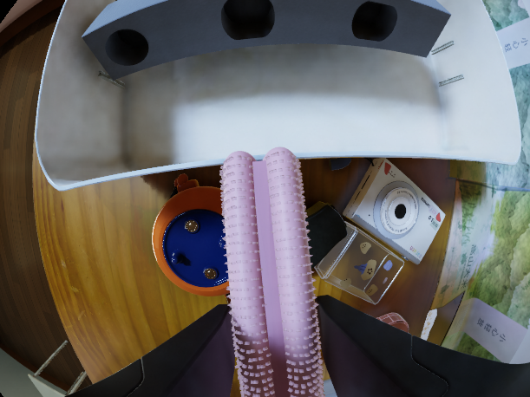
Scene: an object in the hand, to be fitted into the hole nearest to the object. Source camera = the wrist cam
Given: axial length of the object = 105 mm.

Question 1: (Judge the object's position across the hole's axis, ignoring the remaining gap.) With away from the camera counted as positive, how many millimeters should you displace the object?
-3.6 mm
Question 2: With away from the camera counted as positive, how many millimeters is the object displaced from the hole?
3.6 mm
